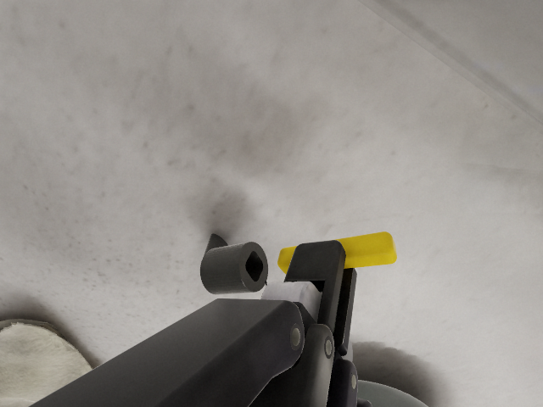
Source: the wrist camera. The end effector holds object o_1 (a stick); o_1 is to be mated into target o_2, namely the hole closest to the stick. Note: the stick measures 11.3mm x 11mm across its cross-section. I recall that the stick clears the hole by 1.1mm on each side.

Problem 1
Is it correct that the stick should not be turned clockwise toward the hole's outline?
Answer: No
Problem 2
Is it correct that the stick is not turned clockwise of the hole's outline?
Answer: Yes
